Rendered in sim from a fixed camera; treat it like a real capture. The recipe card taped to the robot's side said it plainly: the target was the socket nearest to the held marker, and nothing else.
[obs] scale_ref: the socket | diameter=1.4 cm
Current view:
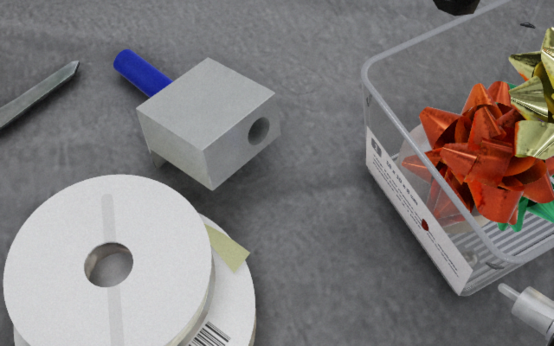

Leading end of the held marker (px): [498, 285]
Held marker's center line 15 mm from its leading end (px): [537, 310]
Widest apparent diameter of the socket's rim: 31 px
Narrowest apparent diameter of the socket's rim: 18 px
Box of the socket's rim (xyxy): [247, 117, 269, 145]
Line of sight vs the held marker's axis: 76°
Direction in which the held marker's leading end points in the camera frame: [-0.67, -0.47, 0.57]
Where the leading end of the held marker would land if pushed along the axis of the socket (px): [250, 138]
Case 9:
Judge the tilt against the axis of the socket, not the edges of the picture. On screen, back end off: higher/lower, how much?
Lower, 3°
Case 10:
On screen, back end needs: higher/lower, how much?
Higher, 3°
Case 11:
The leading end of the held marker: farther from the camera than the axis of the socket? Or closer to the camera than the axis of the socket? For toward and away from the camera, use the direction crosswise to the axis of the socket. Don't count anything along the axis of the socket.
Closer
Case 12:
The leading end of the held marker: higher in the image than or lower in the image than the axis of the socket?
Lower
